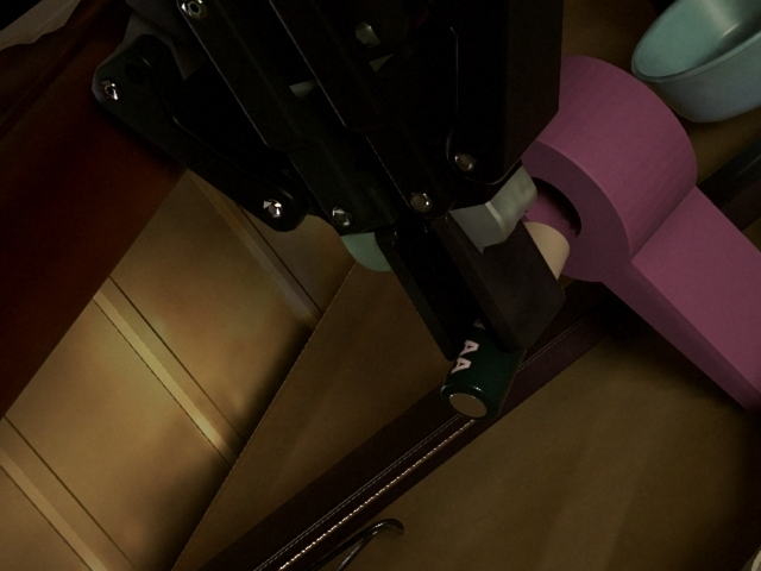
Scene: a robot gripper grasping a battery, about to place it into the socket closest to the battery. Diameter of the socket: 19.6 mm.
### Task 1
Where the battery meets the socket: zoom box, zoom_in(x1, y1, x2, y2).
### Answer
zoom_in(350, 130, 640, 420)
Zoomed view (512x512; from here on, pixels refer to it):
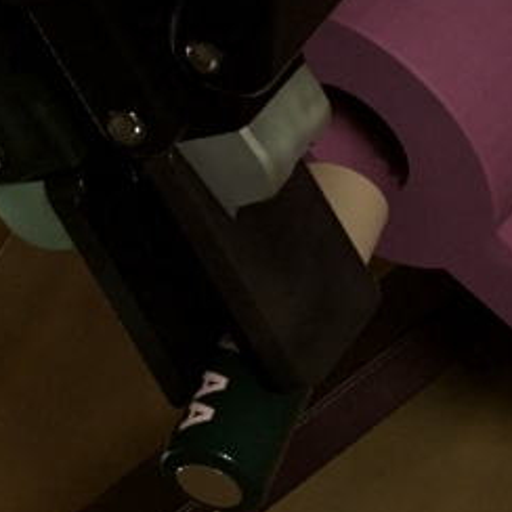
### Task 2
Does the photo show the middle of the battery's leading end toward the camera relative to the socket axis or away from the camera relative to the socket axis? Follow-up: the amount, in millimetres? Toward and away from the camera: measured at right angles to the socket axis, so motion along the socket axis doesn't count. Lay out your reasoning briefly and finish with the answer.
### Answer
Leading end at (343, 186), socket at (348, 138)
Gap along the axis ≈ 5.6 mm
Pushed straight in, it lands at (367, 159)
Its miss has a component of 3.3 px away from the camera
Scale that way ≈ 3.81 px/mm
Offset = 3.3 / 3.81 = 0.9 mm
=> Away, 0.9 mm
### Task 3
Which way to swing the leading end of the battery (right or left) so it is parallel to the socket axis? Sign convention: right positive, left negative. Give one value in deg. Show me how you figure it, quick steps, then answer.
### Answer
Leading end at (343, 186)
50 mm back along its center line: (209, 484)
If it were straight, that would be at (119, 439)
The difference has a component of 97.1 px right
At about 7.85 px/mm, that's 97.1 / 7.85 = 12.4 mm
Its tail end leans asin(12.4 / 50) = 14° that way, so its leading end points left
=> 14
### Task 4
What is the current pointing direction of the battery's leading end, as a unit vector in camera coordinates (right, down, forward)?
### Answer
[0.38, -0.77, 0.52]
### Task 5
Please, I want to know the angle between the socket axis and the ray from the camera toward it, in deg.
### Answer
59 degrees
